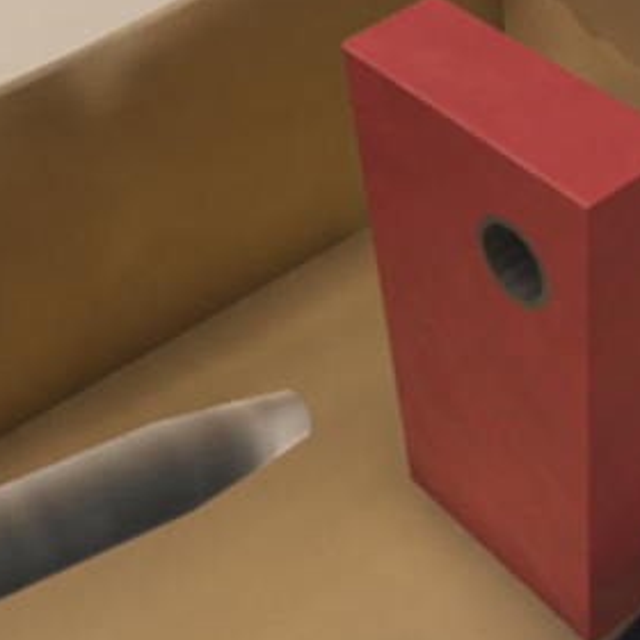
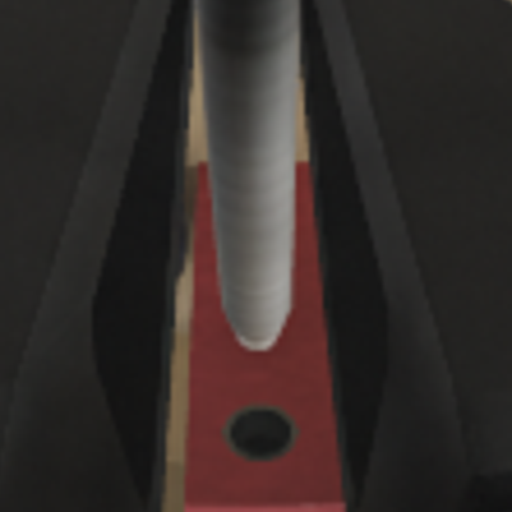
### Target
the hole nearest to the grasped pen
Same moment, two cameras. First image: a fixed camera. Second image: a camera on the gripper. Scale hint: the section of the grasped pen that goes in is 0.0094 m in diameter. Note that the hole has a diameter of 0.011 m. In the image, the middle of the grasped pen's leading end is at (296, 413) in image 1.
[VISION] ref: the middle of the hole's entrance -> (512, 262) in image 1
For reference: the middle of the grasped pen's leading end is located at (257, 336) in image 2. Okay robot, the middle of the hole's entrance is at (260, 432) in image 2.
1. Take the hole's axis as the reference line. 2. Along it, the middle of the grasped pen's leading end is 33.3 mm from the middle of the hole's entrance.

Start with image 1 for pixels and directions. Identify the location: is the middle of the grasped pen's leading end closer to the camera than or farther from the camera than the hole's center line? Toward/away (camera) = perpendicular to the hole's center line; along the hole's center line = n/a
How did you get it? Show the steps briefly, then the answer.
Image 1: leading end at (296, 413), hole at (512, 262)
Image 2: leading end at (257, 336), hole at (260, 432)
Let g be the gap along the axis, d the offset away from image 1's camera, and s the offset downward in image 1
s ≈ 1.2 mm
In image 1 it looks 30.4 mm out along the axis: 0.89 g + 0.46 d = 30.4
In image 2 it looks 0.3 mm across the axis (right is positive): 0.65 d - 0.76 s = 0.3
Solving: g = 33.2 mm, d = 1.9 mm
Answer: farther
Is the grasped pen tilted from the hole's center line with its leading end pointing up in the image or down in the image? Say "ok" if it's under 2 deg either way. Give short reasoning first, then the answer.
Leading end at (296, 413)
30 mm back along its center line: (61, 515)
If it were straight, that would be at (73, 556)
The difference has a component of 41.0 px up in the image
At about 9.32 px/mm, that's 41.0 / 9.32 = 4.4 mm
Its tail end leans asin(4.4 / 30) = 8° that way, so its leading end points down in the image
Answer: down
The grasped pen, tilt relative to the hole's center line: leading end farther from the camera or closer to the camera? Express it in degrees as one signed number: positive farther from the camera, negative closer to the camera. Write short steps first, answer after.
If it were straight, the grasped pen would be seen about 74° from end-on
It's seen about 64° from end-on
Its tail end leans 74 - 64 = 10° closer to the camera, so its leading end points farther from the camera
Answer: 10
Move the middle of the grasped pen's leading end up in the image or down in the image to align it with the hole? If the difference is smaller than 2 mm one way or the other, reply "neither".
neither
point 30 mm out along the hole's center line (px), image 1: (317, 387)
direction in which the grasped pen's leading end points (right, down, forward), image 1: [0.80, -0.34, 0.50]
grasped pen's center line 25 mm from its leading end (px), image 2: (256, 284)
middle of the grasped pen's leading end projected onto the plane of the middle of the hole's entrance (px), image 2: (261, 422)
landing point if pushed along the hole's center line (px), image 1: (511, 274)
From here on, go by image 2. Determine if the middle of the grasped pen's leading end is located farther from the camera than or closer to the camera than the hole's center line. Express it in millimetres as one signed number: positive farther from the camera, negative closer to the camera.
2.2
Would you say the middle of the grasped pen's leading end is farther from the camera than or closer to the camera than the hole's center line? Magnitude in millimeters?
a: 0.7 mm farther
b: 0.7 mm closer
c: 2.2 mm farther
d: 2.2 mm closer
c
